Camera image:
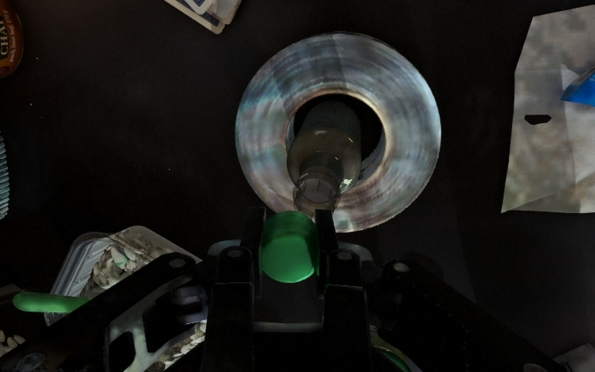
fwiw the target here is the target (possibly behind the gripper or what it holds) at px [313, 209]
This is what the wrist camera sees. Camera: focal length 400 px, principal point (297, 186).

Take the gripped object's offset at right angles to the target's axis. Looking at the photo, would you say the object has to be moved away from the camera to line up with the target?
No
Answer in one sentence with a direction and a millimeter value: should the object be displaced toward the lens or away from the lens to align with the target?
It should be displaced 4.7 mm toward the lens.
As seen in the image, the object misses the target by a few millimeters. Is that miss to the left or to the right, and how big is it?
To the left, 7.5 mm
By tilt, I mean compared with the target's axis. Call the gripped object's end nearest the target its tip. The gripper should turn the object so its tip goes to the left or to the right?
So the tip goes to the right.
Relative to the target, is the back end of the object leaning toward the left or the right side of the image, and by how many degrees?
Toward the right side, 9 degrees
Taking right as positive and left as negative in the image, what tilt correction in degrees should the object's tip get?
9°
